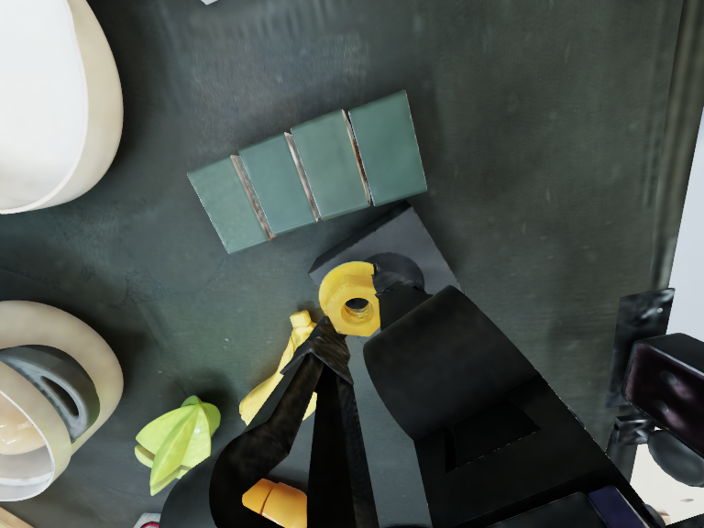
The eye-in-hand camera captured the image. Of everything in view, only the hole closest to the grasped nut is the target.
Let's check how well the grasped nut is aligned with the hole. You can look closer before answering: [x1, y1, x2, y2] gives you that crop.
[270, 180, 520, 430]
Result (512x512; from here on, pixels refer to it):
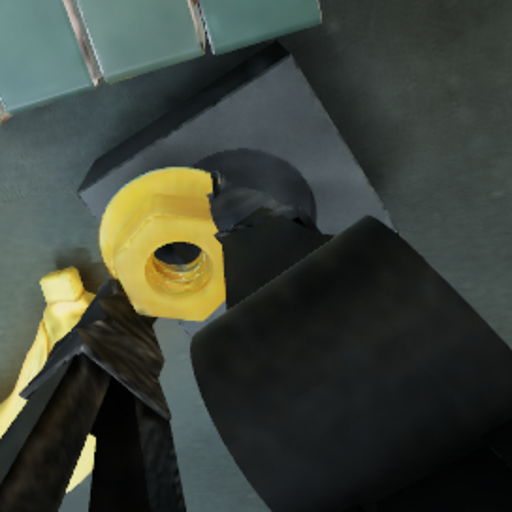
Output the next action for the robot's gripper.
Tilt the grasped nut's back end 3.9° to the left and 3.6° nearer to the camera, pivoting on its leading end. Move the grasped nut 14.5 mm to the right and 1.6 mm further from the camera. Then slide it straight in.
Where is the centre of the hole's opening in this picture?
(240, 220)
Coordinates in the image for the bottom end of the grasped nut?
(177, 239)
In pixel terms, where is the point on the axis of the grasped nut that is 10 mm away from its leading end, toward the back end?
(178, 264)
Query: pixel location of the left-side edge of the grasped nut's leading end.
(99, 242)
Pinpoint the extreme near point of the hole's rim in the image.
(240, 148)
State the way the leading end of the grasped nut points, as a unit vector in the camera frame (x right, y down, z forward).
[-0.01, -0.40, 0.92]
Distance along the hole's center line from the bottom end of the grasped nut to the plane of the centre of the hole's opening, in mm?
12.5 mm
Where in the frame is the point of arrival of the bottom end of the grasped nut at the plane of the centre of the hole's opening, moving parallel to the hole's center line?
(179, 215)
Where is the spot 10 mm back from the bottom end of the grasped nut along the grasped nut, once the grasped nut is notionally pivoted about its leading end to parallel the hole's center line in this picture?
(175, 261)
